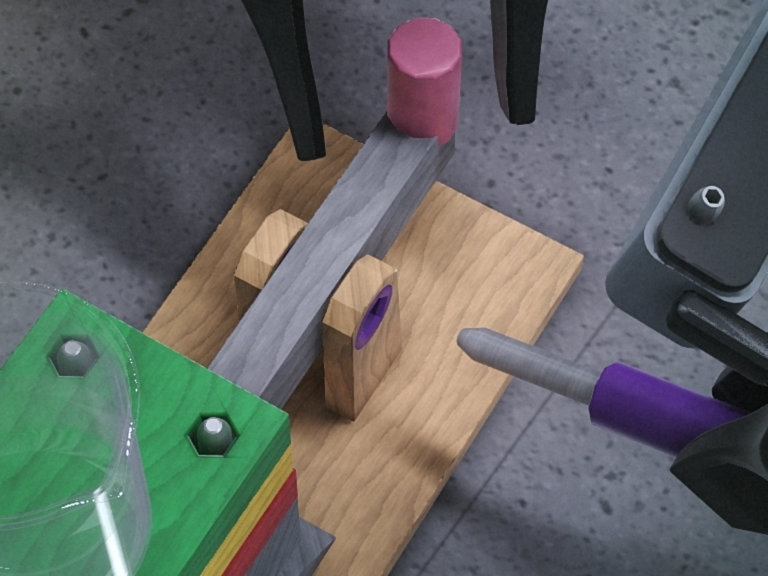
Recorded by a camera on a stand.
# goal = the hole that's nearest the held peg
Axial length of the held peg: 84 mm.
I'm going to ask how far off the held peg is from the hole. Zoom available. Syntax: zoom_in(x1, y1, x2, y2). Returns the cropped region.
zoom_in(270, 120, 620, 470)
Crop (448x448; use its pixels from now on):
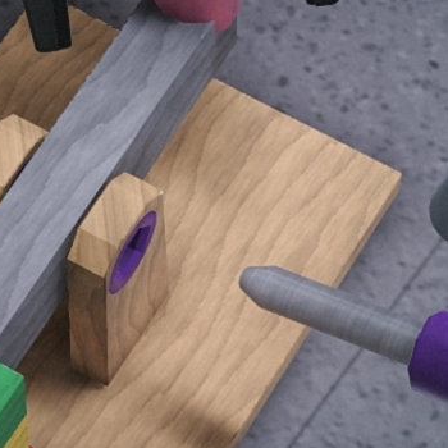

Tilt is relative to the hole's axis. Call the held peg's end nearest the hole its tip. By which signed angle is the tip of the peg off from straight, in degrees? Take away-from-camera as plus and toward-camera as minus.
+9°

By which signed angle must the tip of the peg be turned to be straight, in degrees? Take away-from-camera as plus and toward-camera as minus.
-9°

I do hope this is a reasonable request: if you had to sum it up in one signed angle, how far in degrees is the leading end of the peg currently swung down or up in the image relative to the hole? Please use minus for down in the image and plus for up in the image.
-6°

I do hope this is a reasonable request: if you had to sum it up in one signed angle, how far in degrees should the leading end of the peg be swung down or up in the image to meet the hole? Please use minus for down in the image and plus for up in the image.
+6°

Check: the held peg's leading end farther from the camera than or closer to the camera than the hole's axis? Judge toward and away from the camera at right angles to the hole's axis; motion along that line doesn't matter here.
Closer

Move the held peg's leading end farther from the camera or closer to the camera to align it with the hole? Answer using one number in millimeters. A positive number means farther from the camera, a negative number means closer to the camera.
6.4

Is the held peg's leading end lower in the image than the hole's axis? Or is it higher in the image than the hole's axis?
Higher

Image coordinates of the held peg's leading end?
(243, 277)

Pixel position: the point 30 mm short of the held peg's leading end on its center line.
(393, 335)

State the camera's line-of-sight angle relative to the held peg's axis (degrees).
69°

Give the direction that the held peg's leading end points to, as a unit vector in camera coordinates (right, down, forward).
[-0.86, -0.33, 0.39]

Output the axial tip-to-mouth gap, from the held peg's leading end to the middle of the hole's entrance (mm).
21.7 mm

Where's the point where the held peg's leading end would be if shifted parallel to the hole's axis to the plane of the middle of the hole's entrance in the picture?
(137, 221)
